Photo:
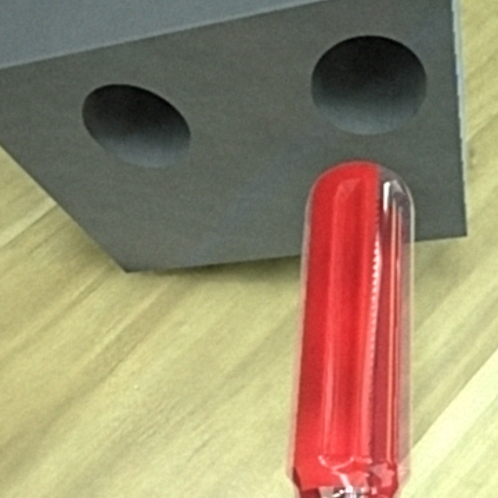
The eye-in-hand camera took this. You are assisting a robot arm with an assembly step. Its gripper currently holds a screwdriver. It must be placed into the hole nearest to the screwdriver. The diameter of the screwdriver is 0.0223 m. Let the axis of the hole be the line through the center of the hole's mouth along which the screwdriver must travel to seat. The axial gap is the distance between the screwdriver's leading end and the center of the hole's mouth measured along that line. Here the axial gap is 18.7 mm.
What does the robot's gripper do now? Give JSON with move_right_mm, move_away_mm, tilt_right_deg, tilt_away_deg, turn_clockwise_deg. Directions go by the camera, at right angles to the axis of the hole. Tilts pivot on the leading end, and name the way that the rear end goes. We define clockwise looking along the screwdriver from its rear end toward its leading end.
{"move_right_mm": 0.8, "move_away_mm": -7.3, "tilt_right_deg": 0, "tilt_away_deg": 0, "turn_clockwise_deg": 0}
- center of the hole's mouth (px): (368, 89)
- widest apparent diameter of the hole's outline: 117 px
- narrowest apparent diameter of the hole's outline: 98 px
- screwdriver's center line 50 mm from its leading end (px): (350, 414)
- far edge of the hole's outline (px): (366, 134)
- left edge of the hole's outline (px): (310, 88)
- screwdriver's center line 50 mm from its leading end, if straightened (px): (351, 415)
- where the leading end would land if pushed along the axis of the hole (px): (363, 117)
